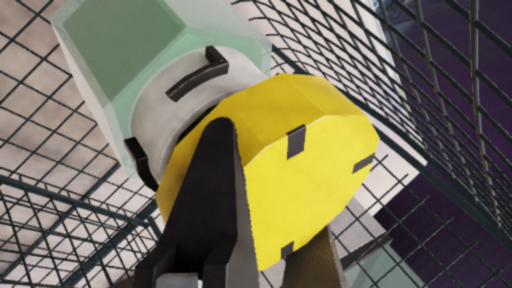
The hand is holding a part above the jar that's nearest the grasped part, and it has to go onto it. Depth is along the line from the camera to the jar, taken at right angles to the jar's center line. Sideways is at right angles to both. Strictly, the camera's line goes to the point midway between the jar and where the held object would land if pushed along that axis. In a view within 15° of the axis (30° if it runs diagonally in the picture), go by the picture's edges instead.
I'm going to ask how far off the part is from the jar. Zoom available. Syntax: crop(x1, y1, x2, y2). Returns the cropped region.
crop(110, 10, 380, 280)
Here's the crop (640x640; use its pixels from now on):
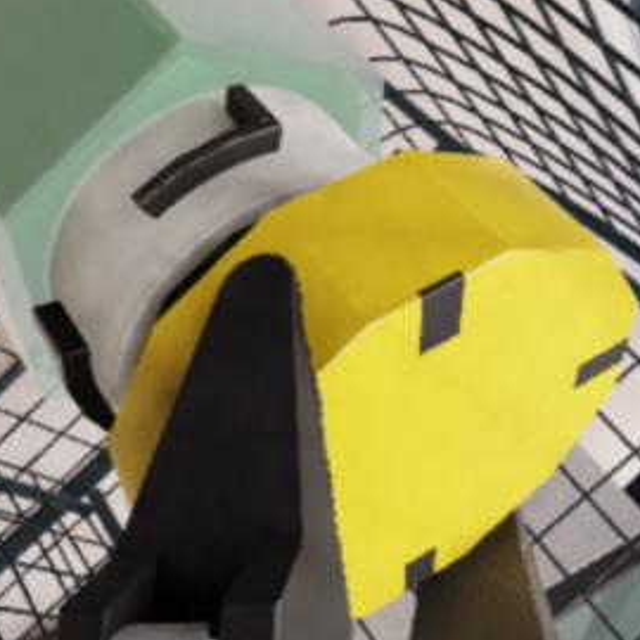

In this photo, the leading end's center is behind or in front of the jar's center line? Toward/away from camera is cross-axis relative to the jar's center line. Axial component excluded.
Behind

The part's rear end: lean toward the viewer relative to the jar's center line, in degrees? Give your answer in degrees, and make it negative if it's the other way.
0

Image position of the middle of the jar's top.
x=280, y=326

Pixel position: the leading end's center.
x=342, y=361

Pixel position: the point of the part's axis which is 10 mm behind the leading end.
x=389, y=416

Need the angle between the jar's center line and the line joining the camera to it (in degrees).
55

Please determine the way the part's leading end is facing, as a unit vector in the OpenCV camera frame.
[-0.55, -0.64, 0.54]

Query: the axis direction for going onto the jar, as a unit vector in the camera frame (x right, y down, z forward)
[-0.54, -0.64, 0.54]

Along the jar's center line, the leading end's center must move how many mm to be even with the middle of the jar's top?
9 mm

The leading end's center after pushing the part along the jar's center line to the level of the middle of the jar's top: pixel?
x=306, y=316
